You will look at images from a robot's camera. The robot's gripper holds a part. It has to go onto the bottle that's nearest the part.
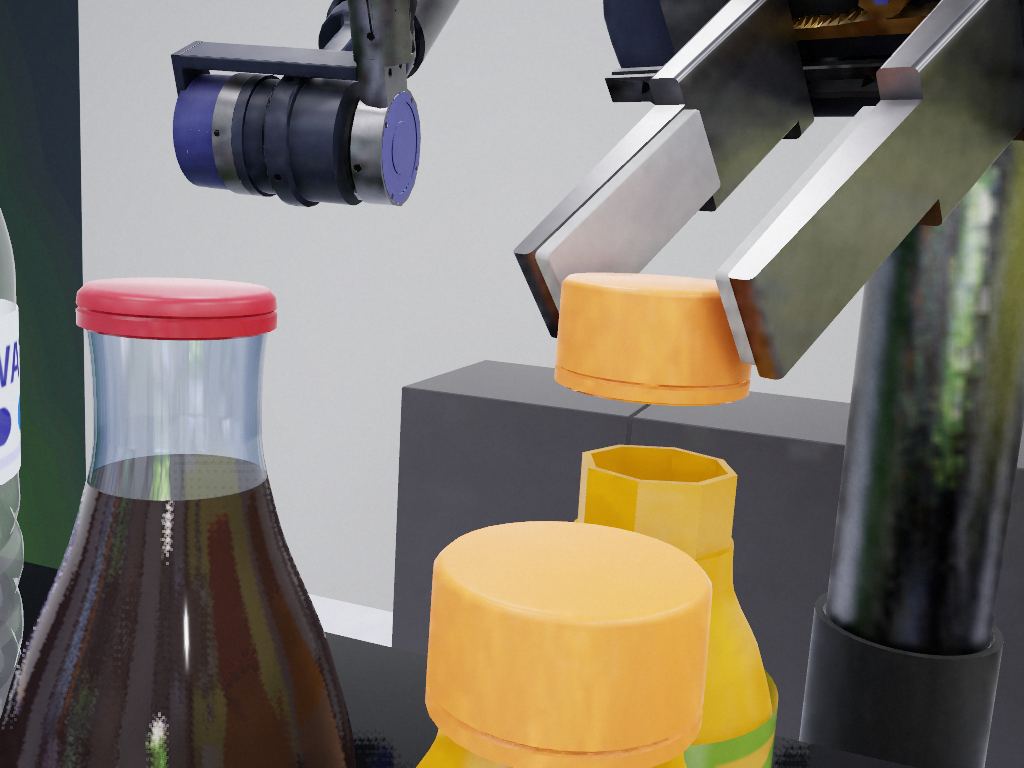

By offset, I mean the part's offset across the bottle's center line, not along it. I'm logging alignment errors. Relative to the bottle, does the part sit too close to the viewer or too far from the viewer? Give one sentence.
It sits too close to the viewer.
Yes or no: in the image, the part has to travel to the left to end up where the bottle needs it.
No
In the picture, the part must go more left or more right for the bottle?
More right
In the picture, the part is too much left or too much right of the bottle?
Too much left
